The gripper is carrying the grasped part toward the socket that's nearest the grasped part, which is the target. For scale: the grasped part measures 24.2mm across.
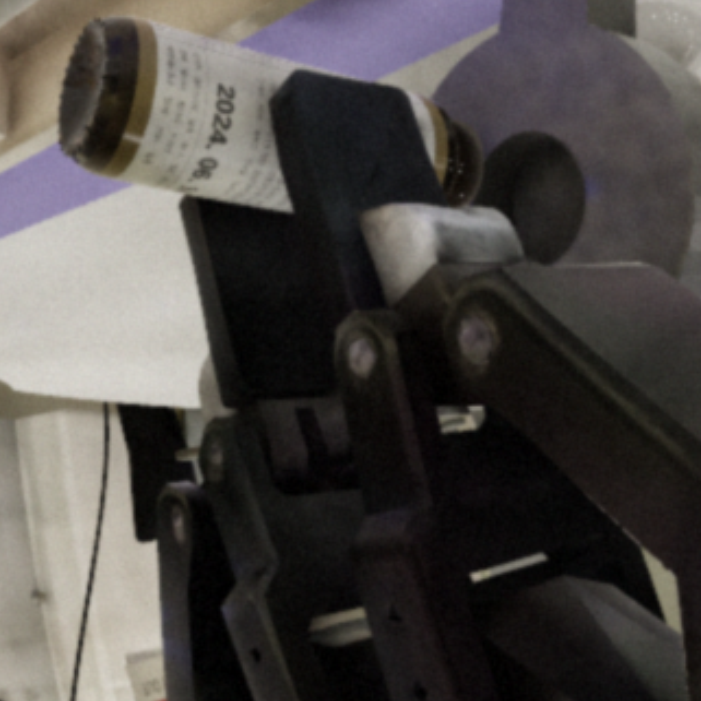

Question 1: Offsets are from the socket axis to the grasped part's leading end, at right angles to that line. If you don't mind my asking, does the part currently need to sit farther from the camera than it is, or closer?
closer

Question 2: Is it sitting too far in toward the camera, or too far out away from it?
Too far out away from it

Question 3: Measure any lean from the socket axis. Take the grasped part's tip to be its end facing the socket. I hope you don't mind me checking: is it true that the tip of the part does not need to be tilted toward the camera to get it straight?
Yes

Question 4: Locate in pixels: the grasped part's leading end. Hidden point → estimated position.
(449, 168)

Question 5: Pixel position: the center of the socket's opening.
(526, 201)

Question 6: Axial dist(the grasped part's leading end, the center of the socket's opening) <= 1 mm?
No

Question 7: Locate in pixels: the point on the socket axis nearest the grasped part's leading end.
(463, 195)

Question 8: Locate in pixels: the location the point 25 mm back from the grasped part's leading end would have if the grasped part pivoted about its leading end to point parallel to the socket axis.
(344, 153)

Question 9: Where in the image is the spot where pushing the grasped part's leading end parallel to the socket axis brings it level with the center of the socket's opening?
(512, 176)
